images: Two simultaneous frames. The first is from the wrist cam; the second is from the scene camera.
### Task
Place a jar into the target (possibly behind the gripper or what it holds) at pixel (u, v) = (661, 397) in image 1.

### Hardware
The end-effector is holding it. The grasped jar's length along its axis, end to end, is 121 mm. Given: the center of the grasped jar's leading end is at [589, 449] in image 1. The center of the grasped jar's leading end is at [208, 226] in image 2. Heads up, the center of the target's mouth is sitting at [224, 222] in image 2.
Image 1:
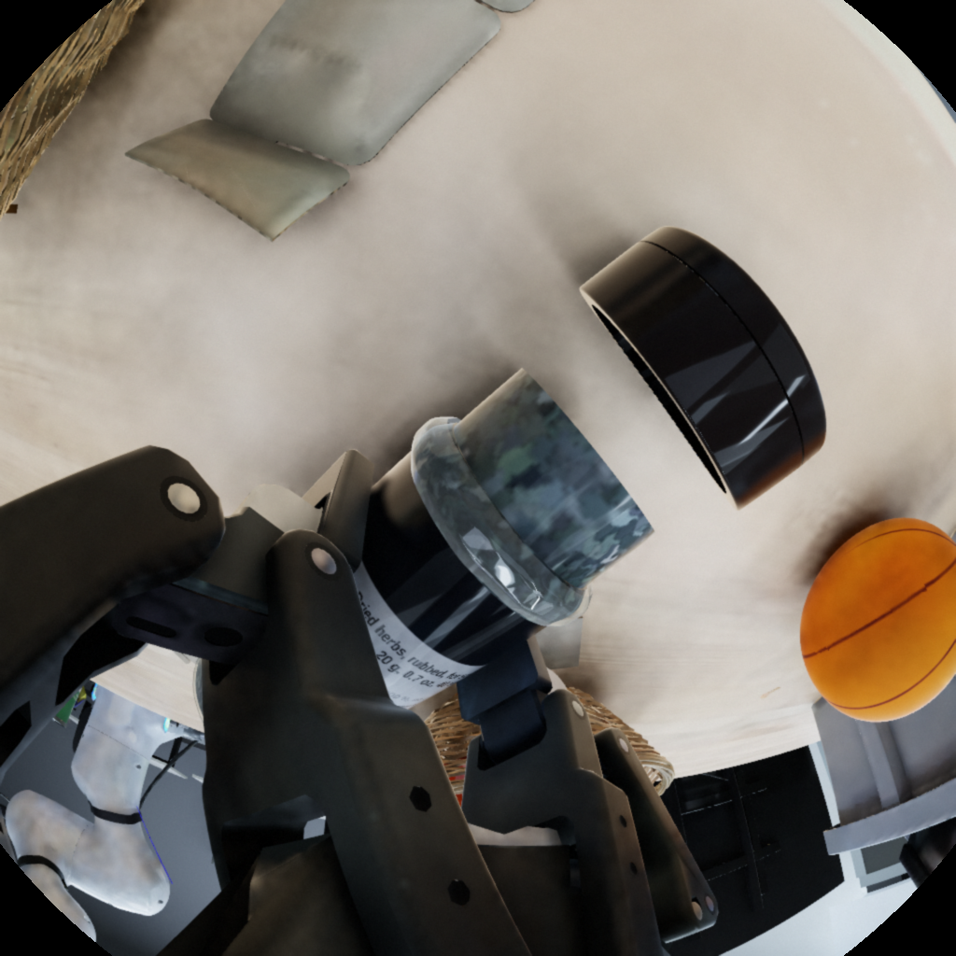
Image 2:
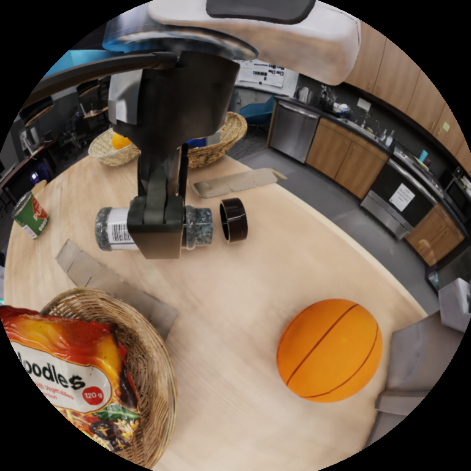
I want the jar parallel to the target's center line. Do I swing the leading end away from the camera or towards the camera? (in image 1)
towards
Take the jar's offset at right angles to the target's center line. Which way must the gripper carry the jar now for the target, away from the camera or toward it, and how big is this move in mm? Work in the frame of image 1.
Toward the camera, 1.8 mm.
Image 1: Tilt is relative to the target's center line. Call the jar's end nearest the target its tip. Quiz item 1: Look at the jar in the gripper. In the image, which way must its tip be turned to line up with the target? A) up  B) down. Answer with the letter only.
B
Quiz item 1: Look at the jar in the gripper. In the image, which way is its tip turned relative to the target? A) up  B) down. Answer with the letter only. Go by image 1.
A
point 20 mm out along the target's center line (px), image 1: [577, 457]
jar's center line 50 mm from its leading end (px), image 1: [408, 592]
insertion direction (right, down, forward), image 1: [0.73, -0.55, -0.41]
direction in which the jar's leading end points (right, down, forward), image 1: [0.75, -0.63, -0.22]
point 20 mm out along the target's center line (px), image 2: [206, 225]
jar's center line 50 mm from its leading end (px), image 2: [163, 227]
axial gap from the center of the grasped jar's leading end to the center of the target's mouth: 17.5 mm
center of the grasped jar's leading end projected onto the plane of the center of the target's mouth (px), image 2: [224, 223]
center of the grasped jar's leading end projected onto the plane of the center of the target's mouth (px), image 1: [661, 397]
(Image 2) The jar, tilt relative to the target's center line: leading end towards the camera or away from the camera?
away
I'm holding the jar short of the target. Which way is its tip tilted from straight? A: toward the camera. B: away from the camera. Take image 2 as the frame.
B
